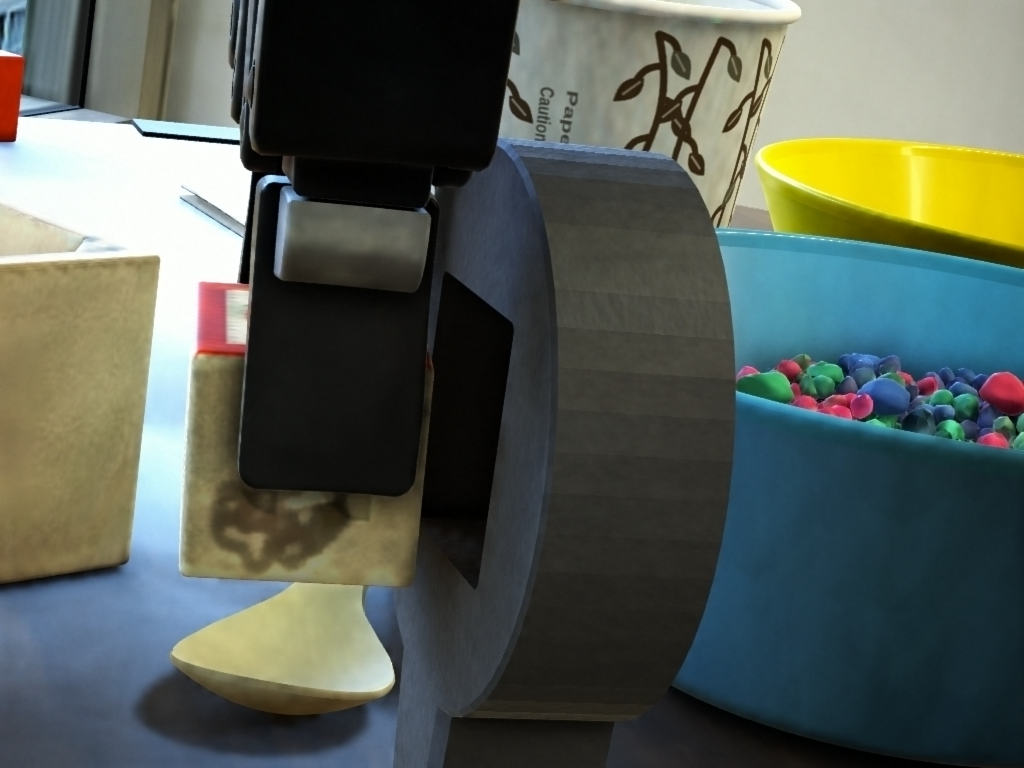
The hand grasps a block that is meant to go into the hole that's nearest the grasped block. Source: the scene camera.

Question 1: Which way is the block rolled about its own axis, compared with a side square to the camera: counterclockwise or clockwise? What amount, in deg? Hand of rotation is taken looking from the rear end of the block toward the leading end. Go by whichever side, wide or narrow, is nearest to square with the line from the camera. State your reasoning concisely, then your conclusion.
Across its leading end, its midline runs from x=406, y=545 to x=426, y=327
Square to the camera, that would run from x=409, y=555 to x=422, y=320
So it's rolled about 22° clockwise
So: 22° clockwise
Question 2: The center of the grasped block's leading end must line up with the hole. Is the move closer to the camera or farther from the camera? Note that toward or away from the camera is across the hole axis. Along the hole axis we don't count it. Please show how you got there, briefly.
Leading end at x=416, y=437, hole at x=459, y=425
Gap along the axis ≈ 4.4 mm
Pushed straight in, it lands at x=448, y=439
Its miss has a component of 10.4 px farther from the camera
Scale that way ≈ 2.18 px/mm
Offset = 10.4 / 2.18 = 4.8 mm
So: closer
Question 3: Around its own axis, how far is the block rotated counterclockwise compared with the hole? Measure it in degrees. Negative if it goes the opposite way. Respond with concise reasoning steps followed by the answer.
Across its leading end, its midline runs from x=406, y=545 to x=426, y=327
Matched to the hole, that would run from x=407, y=550 to x=425, y=323
So it's rolled about 7° clockwise
So: -7
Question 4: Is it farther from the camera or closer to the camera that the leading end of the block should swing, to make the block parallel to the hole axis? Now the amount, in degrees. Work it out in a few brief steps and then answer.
If it were straight, the block would be seen about 74° from end-on
It's seen about 84° from end-on
Its rear end leans 84 - 74 = 10° farther from the camera, so its leading end points closer to the camera
So: 10° farther
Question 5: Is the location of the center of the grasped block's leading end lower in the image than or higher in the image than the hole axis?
lower
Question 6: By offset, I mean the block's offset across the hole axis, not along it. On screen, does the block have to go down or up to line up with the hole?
Up
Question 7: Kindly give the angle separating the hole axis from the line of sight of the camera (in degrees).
74
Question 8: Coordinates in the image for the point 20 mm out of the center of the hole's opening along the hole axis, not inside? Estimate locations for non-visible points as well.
x=308, y=415
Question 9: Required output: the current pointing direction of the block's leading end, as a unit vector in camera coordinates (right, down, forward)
[0.99, 0.06, 0.13]
